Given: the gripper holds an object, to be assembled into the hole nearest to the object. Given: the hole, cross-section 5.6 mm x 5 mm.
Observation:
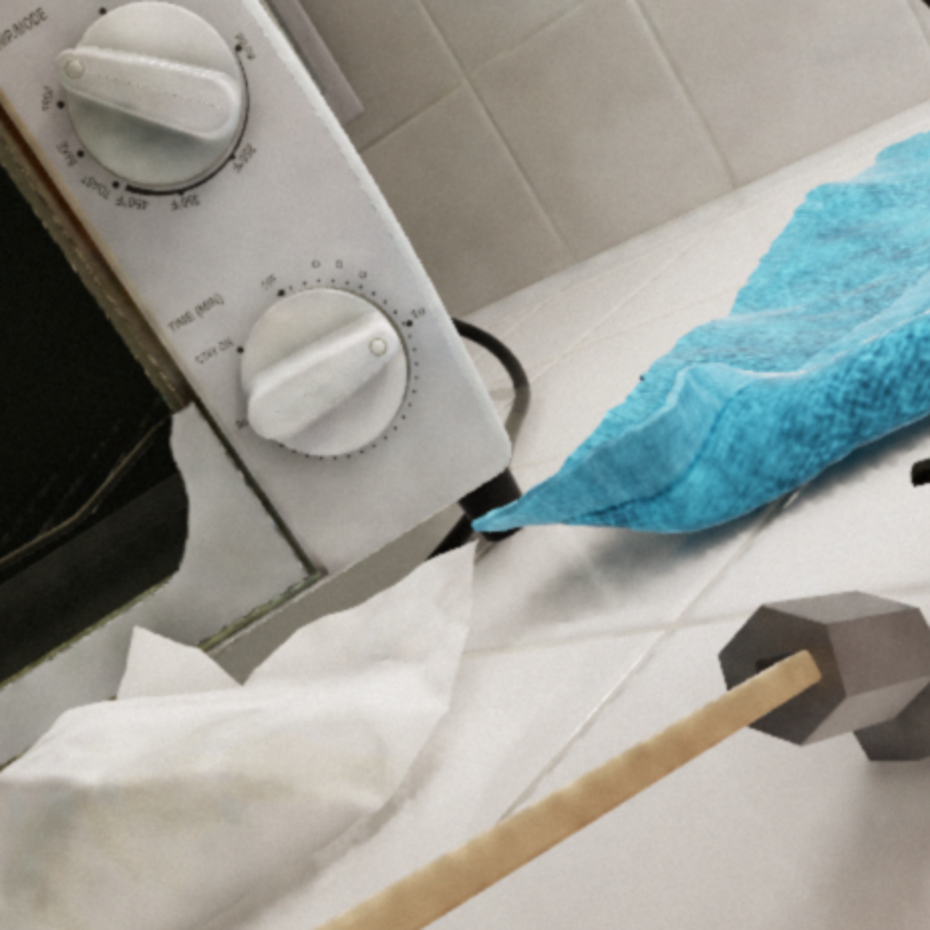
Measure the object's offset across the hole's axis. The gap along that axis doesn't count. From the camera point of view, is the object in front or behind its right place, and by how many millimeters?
In front, 3 mm
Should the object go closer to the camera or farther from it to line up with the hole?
Farther
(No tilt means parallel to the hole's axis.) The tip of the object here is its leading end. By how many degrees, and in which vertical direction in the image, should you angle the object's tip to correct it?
9° down
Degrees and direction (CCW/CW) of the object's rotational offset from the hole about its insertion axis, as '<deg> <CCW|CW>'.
9 CCW
